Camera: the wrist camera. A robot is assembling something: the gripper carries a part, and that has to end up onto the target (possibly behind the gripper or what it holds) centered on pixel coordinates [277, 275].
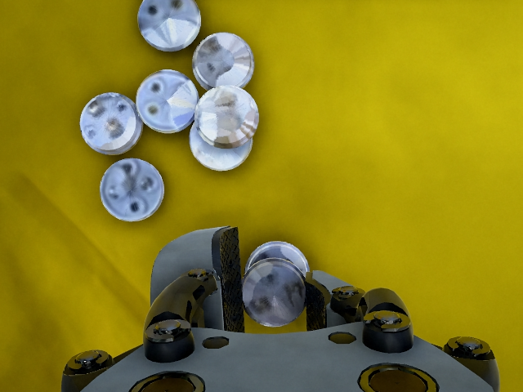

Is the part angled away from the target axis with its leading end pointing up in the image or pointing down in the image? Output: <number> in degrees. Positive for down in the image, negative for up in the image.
-3.6
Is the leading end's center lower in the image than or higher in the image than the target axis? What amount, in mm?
lower, 5 mm
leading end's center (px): (273, 291)
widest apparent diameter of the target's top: 60 px
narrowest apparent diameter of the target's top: 59 px
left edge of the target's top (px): (247, 275)
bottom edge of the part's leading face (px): (273, 324)
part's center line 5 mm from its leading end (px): (273, 294)
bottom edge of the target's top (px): (277, 305)
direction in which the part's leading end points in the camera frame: [0.01, -0.04, 1.00]
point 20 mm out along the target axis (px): (278, 283)
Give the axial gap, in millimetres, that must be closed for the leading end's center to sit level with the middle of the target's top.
Unclear from nearly end-on: roughly 0 to 13 mm. A look from the side would help.
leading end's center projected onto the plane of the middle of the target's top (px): (273, 289)
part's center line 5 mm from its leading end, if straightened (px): (273, 293)
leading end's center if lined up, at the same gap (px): (277, 276)
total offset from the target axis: 6 mm
